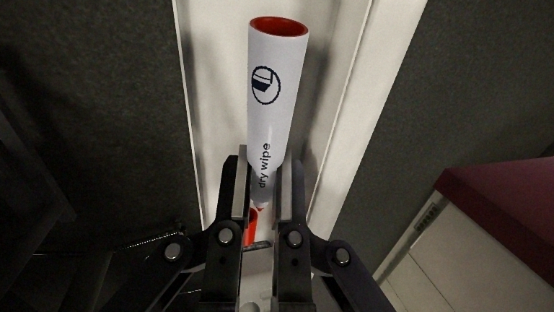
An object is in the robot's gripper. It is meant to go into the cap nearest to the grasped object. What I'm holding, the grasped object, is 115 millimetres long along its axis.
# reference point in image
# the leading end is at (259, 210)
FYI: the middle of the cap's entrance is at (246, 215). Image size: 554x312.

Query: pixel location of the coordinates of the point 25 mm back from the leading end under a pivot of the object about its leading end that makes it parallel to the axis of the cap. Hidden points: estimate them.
(261, 184)

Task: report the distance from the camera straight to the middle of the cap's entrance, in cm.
16.1 cm

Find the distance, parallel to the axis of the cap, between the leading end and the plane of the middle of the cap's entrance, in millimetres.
7.1 mm

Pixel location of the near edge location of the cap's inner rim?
(246, 221)

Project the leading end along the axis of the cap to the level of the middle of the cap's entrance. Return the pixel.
(259, 217)

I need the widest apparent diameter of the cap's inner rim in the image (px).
16 px

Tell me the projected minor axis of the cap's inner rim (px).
13 px

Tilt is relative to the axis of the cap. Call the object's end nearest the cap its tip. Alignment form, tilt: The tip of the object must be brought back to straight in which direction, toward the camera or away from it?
The tip must be brought back 12° toward the camera.

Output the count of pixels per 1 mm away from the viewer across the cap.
1.1

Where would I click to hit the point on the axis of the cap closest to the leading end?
(246, 208)

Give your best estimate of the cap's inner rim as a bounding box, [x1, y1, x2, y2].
[238, 208, 254, 221]
